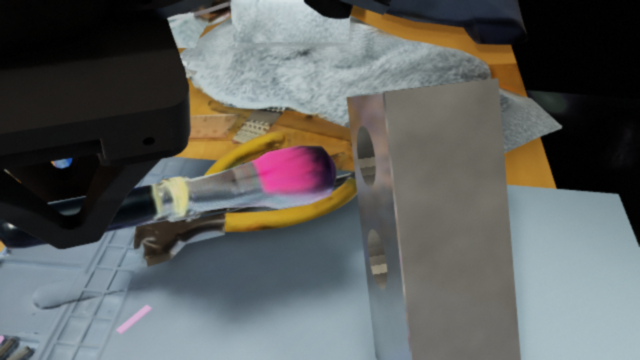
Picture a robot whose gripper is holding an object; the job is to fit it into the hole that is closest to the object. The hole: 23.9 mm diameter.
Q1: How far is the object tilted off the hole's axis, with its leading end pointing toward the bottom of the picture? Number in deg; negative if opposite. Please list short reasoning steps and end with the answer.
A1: Leading end at [333, 169]
50 mm back along its center line: [206, 193]
If it were straight, that would be at [205, 187]
The difference has a component of 5.6 px toward the bottom of the picture
At about 2.68 px/mm, that's 5.6 / 2.68 = 2.1 mm
Its rear end leans asin(2.1 / 50) = 2° that way, so its leading end points toward the top of the picture
Answer: -2
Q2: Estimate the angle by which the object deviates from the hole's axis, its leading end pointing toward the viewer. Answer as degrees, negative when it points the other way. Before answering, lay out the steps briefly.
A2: If it were straight, the object would be seen about 77° from end-on
It's seen about 74° from end-on
Its rear end leans 77 - 74 = 3° toward the viewer, so its leading end points away from the viewer
Answer: -3
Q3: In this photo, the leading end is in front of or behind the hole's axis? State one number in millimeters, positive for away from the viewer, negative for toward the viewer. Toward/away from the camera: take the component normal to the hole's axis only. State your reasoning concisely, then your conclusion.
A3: Leading end at [333, 169], hole at [365, 156]
Gap along the axis ≈ 12.7 mm
Pushed straight in, it lands at [364, 164]
Its miss has a component of 2.4 px away from the viewer
Scale that way ≈ 0.7 px/mm
Offset = 2.4 / 0.7 = 3.4 mm
Answer: 3.4
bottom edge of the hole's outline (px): [370, 187]
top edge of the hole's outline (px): [361, 125]
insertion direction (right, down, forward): [0.97, -0.14, 0.20]
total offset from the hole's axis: 4.6 mm
